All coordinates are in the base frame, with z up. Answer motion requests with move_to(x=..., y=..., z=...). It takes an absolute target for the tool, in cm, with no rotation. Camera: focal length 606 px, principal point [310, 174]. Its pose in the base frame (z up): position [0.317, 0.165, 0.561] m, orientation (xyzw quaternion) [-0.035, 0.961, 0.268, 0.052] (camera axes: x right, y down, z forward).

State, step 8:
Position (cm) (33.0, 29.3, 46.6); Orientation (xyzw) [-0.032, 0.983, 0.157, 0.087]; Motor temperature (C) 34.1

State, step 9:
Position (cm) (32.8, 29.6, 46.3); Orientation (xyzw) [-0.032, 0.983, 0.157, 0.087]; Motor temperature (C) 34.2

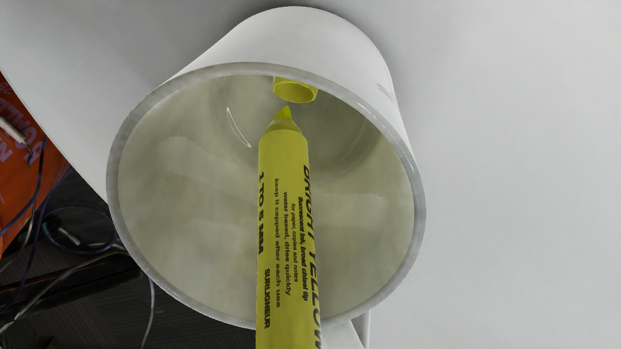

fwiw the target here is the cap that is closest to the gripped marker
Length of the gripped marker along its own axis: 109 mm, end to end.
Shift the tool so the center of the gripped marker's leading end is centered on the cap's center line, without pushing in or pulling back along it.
move_to(x=32.7, y=30.3, z=45.7)
